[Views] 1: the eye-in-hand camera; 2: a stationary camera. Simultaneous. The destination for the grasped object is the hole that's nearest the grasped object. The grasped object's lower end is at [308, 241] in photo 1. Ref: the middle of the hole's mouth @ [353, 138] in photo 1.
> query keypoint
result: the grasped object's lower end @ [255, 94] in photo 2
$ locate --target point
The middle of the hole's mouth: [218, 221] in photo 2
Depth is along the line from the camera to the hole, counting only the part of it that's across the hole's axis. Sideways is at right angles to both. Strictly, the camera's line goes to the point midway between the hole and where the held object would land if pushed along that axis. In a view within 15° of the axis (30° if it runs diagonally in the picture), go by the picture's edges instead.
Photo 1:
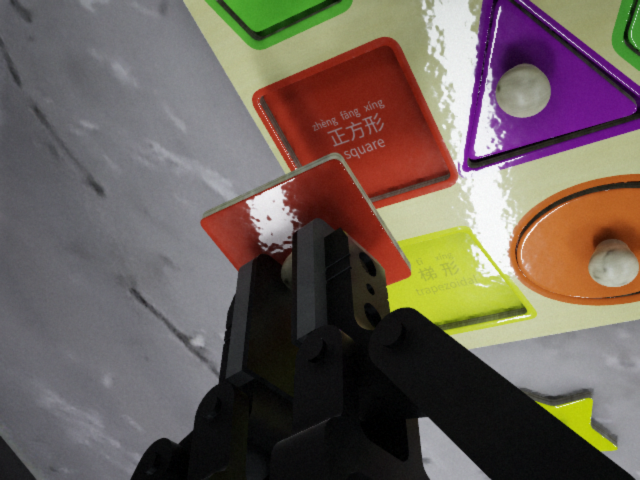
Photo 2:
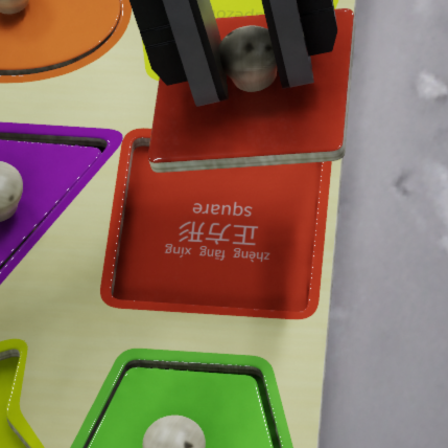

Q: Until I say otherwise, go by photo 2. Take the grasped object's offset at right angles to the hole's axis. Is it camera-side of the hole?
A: No.
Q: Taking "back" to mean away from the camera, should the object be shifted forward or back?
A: forward
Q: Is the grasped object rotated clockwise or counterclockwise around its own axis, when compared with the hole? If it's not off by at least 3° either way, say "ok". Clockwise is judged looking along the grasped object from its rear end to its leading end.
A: ok
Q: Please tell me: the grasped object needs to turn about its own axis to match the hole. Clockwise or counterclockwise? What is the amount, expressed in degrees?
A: 1° clockwise
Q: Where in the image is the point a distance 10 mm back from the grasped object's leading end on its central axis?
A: [246, 61]
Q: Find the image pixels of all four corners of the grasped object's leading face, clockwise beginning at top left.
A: [170, 32], [356, 17], [345, 161], [150, 174]
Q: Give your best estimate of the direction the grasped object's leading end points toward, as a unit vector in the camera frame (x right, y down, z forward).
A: [0.19, 0.60, 0.78]
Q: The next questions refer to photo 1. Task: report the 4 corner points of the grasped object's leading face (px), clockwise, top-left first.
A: [199, 213], [338, 149], [413, 267], [283, 317]
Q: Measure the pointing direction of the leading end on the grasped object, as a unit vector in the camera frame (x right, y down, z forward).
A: [0.07, -0.61, 0.79]
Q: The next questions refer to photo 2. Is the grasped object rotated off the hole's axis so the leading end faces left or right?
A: Right
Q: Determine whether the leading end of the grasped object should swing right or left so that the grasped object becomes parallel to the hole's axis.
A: Left
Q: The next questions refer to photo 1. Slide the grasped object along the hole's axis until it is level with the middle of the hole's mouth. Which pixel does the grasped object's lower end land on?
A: [342, 171]
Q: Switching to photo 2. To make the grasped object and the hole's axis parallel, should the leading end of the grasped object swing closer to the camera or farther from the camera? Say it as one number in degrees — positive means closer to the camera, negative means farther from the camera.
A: -8
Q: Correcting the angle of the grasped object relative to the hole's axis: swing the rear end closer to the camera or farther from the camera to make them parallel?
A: Closer
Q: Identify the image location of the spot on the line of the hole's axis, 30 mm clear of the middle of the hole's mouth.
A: [212, 144]
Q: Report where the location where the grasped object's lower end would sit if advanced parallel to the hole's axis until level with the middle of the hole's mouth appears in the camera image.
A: [259, 191]
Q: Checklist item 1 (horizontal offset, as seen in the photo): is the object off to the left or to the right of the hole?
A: Right
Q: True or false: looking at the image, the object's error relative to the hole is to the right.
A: True
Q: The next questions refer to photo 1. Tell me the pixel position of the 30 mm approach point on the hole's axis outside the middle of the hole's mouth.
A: [326, 191]
